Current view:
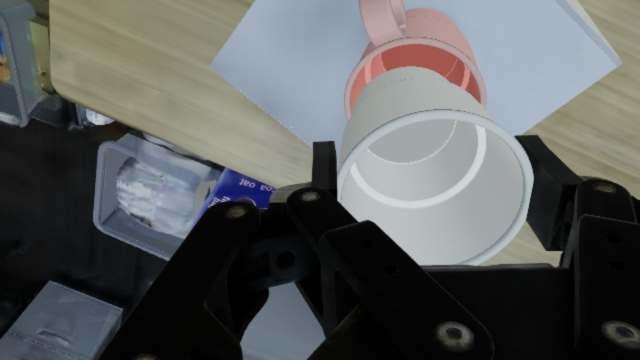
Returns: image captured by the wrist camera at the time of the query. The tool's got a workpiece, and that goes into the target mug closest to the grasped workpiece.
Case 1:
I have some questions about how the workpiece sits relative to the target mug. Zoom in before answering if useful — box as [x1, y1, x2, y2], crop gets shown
[310, 0, 610, 300]
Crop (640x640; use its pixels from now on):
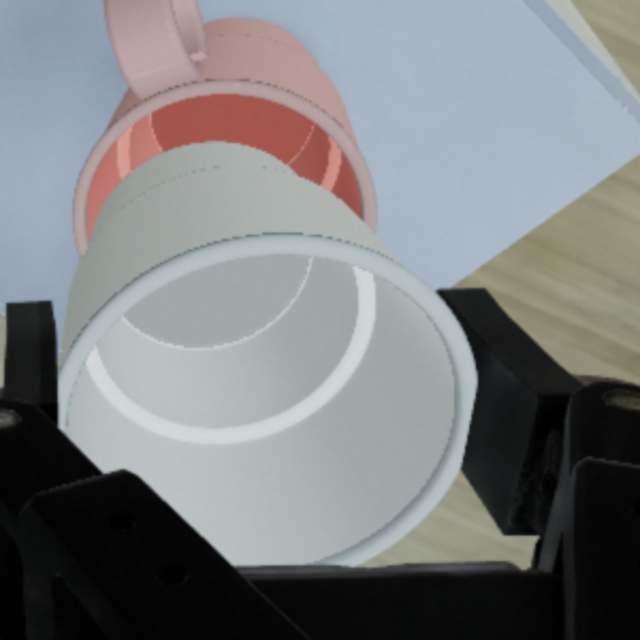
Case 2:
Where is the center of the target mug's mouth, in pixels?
(219, 227)
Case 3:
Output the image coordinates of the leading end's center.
(204, 252)
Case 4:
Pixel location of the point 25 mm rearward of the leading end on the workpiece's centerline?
(221, 307)
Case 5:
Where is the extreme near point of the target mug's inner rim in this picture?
(235, 94)
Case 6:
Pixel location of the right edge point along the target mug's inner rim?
(361, 240)
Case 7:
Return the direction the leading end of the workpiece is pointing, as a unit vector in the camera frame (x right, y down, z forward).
[0.03, -0.52, 0.86]
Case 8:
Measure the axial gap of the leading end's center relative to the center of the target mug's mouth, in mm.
9.2 mm
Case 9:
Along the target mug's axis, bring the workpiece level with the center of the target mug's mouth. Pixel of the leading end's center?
(206, 230)
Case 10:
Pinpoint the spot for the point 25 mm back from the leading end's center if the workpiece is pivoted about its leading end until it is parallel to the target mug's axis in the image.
(195, 319)
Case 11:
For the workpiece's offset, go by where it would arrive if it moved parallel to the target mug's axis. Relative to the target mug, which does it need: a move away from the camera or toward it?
toward
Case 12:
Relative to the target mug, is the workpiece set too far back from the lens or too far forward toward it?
Too far back from the lens, 0.8 mm.
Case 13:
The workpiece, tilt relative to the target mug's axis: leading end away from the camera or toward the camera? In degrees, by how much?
Away, 6°
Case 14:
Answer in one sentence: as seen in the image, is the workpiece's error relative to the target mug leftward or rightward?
Its error is leftward.
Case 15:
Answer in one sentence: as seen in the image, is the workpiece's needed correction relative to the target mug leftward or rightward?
Its needed correction is rightward.
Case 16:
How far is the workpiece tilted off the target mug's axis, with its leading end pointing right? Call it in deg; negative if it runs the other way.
-10
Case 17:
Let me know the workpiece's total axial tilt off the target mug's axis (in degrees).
12°
